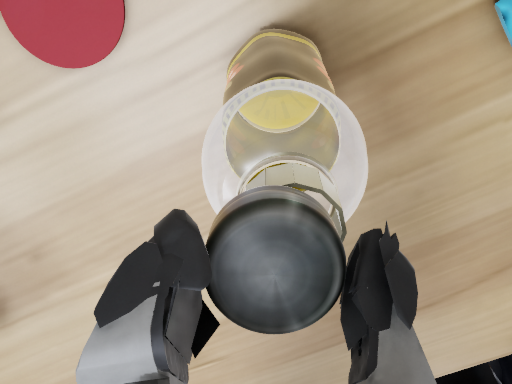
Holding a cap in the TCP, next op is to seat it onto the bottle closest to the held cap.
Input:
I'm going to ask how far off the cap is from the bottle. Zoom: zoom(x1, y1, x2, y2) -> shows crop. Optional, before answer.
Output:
zoom(160, 130, 390, 360)
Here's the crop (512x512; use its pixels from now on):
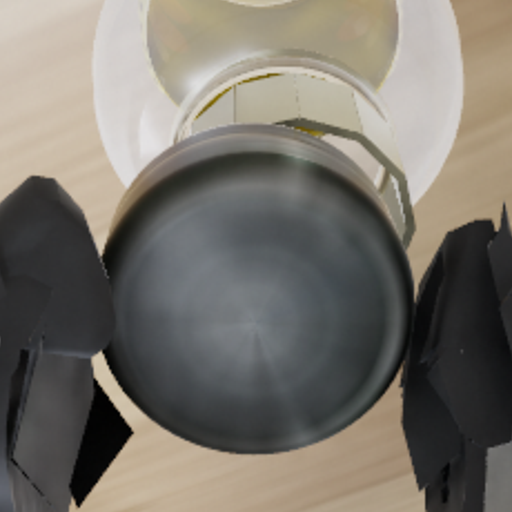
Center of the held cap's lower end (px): (251, 262)
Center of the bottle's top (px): (293, 226)
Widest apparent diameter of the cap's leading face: 291 px
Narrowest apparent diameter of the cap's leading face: 270 px
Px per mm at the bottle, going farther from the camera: 5.8
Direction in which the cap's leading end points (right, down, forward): [0.01, -0.26, 0.97]
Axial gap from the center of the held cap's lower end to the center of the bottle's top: 0.0060 m
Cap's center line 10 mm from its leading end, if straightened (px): (252, 304)
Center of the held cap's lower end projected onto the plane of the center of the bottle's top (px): (250, 239)
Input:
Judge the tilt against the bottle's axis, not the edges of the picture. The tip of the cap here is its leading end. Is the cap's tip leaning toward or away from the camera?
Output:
It's leaning away from the camera.
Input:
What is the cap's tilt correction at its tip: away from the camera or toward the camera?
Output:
The tip needs 12° toward the camera.
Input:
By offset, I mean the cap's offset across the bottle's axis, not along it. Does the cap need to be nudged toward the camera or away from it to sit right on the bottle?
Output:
Toward it
